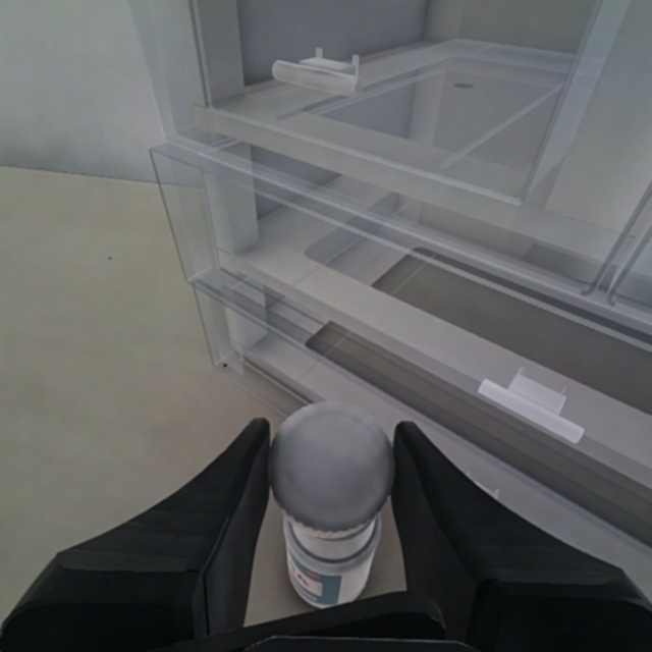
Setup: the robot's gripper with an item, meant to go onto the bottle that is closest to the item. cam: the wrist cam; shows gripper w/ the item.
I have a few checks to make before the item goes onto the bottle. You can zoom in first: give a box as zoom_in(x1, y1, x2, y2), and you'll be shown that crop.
zoom_in(250, 422, 480, 652)
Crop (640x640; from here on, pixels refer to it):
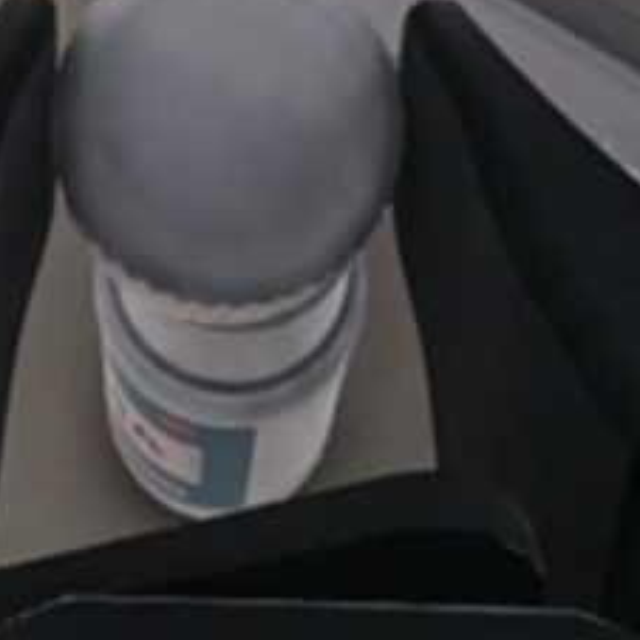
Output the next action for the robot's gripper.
Swing the item's rear end 2.0 degrees left and 15.0 degrees away from the camera, pivoting on its lower end. Shift the item 2 mm right and 2 mm away from the camera. Then push it straight on.
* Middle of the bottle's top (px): (236, 201)
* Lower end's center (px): (220, 148)
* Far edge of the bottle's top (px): (244, 88)
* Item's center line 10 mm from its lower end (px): (224, 126)
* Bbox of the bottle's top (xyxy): [112, 88, 361, 333]
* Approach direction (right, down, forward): [-0.03, 0.73, 0.68]
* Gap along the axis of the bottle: 17 mm
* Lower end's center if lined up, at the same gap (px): (242, 133)
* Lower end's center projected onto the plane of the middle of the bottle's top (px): (215, 215)
